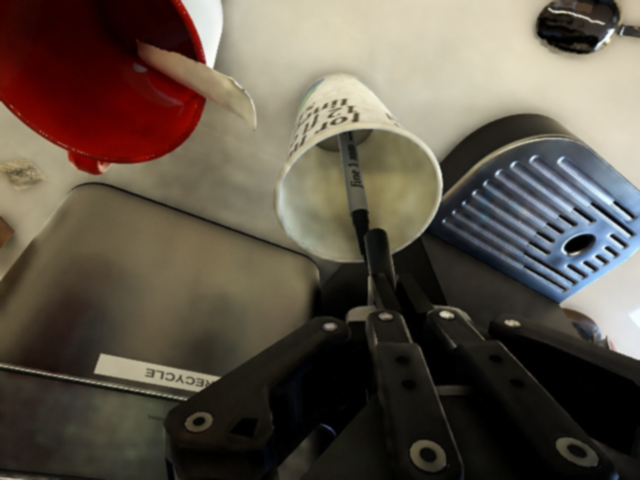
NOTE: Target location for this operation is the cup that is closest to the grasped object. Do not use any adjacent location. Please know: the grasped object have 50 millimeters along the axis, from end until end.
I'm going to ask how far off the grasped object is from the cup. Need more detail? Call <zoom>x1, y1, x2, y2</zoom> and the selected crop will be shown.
<zoom>190, 0, 510, 320</zoom>
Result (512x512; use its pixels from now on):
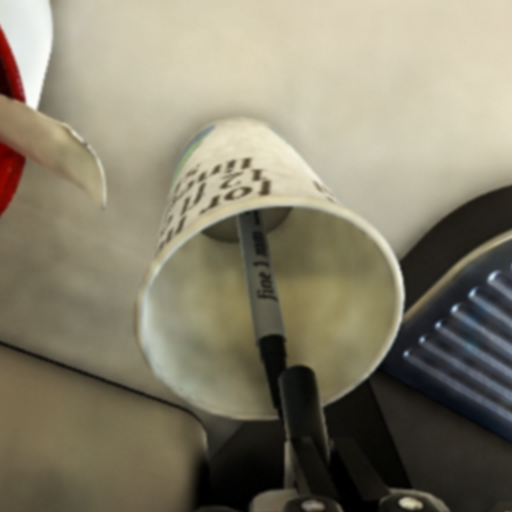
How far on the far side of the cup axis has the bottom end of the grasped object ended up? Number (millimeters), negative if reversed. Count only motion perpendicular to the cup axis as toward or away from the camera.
12.4
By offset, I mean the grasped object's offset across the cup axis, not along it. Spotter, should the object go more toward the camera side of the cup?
Yes
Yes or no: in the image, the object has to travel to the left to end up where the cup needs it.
Yes
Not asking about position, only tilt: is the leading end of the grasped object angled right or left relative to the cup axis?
Right
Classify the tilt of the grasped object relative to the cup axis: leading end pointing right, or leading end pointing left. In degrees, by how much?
Right, 3 degrees
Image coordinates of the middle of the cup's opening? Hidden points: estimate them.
(269, 326)
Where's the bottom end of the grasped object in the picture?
(297, 378)
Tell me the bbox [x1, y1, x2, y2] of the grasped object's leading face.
[278, 365, 315, 392]
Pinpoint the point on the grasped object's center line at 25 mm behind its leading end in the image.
(307, 435)
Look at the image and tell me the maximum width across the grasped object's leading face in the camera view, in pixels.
37 px
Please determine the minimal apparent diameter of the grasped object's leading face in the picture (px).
27 px
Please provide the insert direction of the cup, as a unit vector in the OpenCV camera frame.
[-0.06, -0.65, 0.75]
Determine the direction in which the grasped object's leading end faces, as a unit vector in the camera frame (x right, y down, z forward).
[-0.01, -0.67, 0.74]
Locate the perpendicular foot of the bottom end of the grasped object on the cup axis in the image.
(276, 353)
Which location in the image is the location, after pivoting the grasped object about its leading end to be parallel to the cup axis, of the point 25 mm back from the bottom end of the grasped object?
(312, 434)
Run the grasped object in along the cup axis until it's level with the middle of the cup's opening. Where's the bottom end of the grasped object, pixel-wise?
(289, 351)
